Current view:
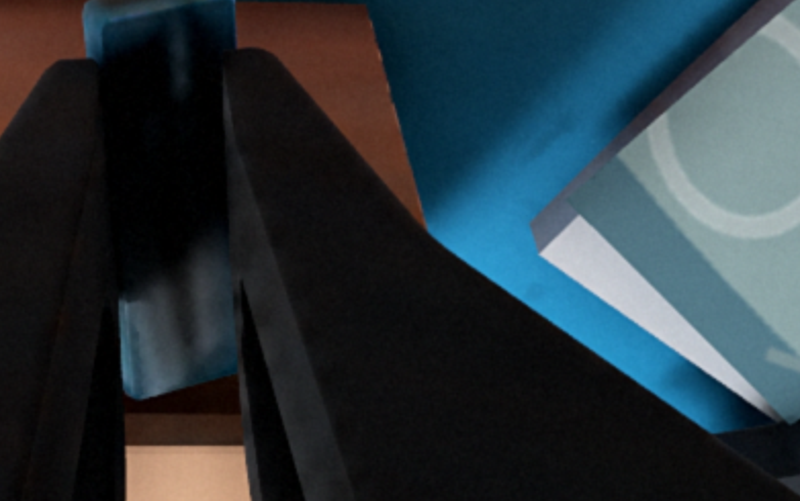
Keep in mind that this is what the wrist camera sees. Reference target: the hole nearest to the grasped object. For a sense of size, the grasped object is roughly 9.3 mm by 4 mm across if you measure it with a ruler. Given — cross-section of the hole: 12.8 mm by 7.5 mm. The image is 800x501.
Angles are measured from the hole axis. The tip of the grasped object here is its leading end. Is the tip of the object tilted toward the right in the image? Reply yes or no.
yes

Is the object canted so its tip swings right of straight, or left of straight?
Right

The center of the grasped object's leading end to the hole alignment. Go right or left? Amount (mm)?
Right, 0.3 mm

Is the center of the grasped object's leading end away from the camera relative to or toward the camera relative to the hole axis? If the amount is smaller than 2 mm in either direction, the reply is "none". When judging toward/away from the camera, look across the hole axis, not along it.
Toward

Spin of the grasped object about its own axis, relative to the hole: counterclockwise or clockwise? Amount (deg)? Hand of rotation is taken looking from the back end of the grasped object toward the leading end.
Counterclockwise, 18 degrees

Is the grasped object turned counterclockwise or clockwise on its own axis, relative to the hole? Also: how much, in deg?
Counterclockwise, 18 degrees

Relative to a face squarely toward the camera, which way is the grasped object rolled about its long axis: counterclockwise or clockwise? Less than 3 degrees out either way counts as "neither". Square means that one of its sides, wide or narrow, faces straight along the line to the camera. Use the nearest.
Counterclockwise

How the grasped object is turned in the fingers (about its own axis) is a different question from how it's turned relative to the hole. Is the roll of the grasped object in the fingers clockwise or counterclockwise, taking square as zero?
Counterclockwise

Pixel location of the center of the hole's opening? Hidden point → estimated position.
(187, 381)

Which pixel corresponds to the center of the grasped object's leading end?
(183, 375)

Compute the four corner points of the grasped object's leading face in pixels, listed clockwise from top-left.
(111, 376), (234, 343), (255, 374), (130, 408)

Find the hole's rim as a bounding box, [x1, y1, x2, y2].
[97, 349, 278, 414]

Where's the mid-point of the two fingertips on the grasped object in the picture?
(164, 131)

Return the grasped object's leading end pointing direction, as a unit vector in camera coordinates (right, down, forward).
[0.04, 0.82, 0.57]

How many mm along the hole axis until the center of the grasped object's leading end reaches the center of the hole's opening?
2.9 mm

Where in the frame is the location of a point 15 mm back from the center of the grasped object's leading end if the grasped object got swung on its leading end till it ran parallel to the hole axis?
(193, 192)

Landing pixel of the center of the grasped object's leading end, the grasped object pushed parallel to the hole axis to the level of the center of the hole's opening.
(181, 407)

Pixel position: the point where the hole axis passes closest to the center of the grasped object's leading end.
(189, 349)
